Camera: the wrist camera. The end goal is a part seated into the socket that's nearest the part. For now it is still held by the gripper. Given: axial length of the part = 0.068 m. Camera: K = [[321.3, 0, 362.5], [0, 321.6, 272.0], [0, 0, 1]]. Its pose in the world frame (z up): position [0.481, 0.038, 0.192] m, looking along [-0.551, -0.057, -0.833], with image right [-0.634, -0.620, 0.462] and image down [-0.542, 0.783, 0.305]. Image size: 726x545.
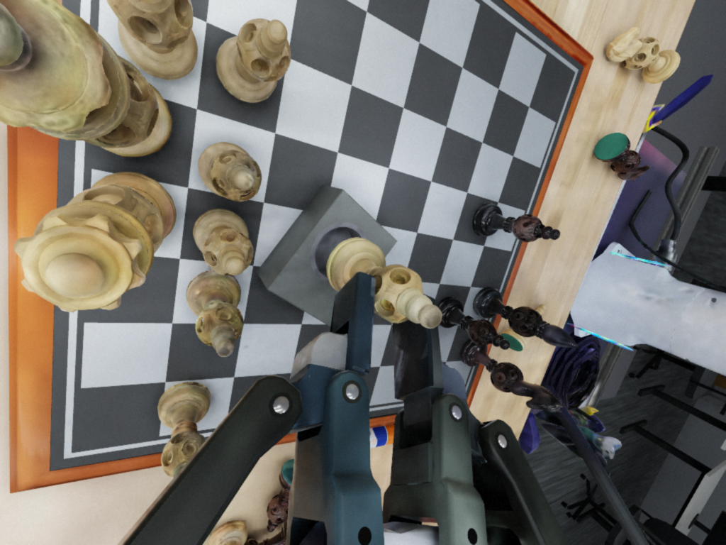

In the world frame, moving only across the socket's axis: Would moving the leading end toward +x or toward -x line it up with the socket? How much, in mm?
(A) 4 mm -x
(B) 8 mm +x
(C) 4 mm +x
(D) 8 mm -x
D

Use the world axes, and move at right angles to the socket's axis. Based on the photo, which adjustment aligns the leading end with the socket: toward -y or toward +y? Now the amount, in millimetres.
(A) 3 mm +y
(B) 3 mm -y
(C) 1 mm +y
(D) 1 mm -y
B

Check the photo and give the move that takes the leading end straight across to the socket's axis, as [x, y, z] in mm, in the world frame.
[-7.7, -2.6, 0.0]

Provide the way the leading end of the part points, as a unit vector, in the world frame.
[-0.07, 0.00, -1.00]

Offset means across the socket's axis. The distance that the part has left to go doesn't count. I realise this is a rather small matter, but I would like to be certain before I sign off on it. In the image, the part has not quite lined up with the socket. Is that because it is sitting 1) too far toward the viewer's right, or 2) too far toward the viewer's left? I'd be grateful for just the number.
2

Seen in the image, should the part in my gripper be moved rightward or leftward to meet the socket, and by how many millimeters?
Rightward, 7 mm

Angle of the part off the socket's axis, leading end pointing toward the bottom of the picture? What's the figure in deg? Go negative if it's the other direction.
3

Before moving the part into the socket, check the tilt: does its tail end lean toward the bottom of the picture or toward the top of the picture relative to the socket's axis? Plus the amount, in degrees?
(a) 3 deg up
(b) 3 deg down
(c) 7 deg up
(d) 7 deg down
a

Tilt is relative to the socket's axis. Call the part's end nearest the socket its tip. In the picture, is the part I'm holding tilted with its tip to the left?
No

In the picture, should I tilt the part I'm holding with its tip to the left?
Yes

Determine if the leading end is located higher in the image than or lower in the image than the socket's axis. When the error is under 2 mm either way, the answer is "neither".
Higher

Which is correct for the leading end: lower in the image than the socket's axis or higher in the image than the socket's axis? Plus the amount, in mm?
Higher, 3 mm

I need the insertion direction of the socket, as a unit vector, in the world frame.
[0.00, 0.00, -1.00]

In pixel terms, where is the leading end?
(352, 265)

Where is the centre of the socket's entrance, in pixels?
(340, 254)

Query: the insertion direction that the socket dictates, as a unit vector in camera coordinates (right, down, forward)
[-0.46, -0.31, 0.83]

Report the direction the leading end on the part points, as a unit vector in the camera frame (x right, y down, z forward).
[-0.42, -0.27, 0.87]

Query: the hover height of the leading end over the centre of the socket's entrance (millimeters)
31 mm

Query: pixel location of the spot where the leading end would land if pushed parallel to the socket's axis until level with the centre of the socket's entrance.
(328, 249)
